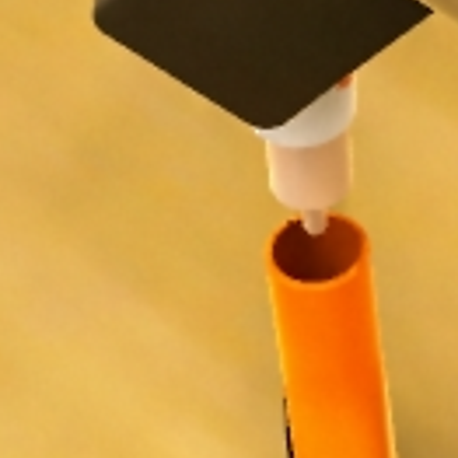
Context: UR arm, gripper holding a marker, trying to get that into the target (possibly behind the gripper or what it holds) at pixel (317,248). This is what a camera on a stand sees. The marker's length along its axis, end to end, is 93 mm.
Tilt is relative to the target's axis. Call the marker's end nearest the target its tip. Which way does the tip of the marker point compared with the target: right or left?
Left

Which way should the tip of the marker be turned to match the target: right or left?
Right

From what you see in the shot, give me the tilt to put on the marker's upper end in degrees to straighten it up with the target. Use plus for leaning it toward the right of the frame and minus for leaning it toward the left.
-2°
